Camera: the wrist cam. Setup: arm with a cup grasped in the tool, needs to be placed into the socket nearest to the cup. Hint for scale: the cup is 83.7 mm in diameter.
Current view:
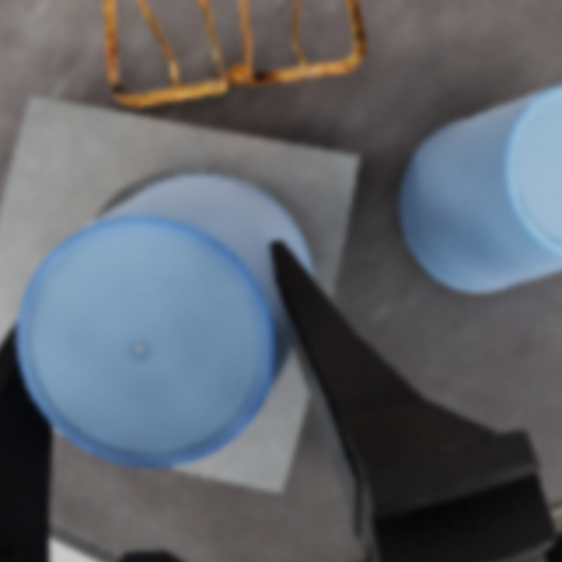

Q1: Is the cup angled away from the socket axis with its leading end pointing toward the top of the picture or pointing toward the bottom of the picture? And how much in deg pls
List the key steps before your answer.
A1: Leading end at (200,284)
50 mm back along its center line: (180,305)
If it were straight, that would be at (179,289)
The difference has a component of 15.8 px toward the bottom of the picture
At about 3.31 px/mm, that's 15.8 / 3.31 = 4.8 mm
Its tail end leans asin(4.8 / 50) = 6° that way, so its leading end points toward the top of the picture
Answer: Up, 6 degrees
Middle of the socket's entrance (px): (182,277)
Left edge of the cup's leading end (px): (93,283)
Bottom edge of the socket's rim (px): (182,384)
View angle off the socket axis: 9 degrees
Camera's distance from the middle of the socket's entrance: 24.5 cm
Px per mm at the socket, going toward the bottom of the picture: 2.5
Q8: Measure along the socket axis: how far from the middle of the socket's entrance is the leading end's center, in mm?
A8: Can't tell exactly from nearly end-on: probably 0 to 17 mm. A side view would help.
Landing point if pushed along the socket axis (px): (203,283)
